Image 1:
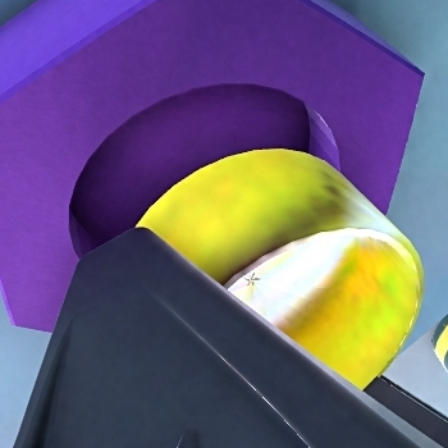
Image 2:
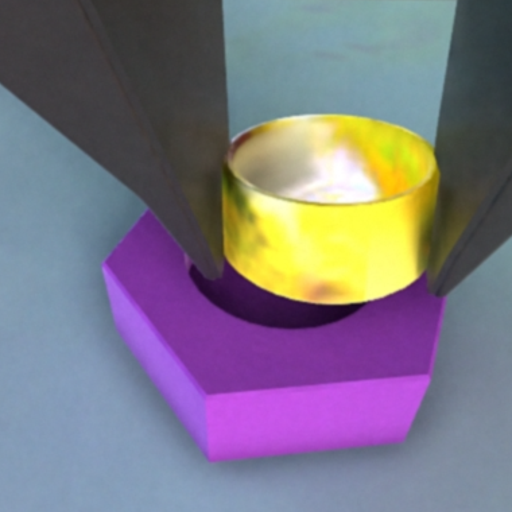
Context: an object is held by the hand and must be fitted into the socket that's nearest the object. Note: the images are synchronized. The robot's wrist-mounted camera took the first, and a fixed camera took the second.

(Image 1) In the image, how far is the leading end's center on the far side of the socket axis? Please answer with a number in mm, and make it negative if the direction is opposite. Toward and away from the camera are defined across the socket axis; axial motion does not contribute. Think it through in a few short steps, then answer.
Image 1: leading end at (243, 269), socket at (211, 209)
Image 2: leading end at (322, 239), socket at (283, 247)
Let g be the gap along the axis, d the offset away from image 1's camera, and s the offset to the right in image 1
s ≈ 0.6 mm
In image 1 it looks 9.6 mm out along the axis: 0.7 g + 0.71 d = 9.6
In image 2 it looks 2.2 mm out along the axis: 0.71 g - 0.3 d + 0.64 s = 2.2
Solving: g = 5.8 mm, d = 7.8 mm
So: +7.8

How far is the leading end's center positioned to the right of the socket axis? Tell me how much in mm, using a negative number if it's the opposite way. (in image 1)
+0.6

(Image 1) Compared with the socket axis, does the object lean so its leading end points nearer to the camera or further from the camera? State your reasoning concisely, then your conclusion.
If it were straight, the object would be seen about 51° from end-on
It's seen about 44° from end-on
Its back end leans 51 - 44 = 7° nearer to the camera, so its leading end points further from the camera
So: Further

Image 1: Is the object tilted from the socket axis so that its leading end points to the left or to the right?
Left
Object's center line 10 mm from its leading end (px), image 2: (325, 193)
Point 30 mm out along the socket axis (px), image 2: (294, 118)
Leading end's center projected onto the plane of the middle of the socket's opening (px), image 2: (319, 260)
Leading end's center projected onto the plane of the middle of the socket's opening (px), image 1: (230, 241)
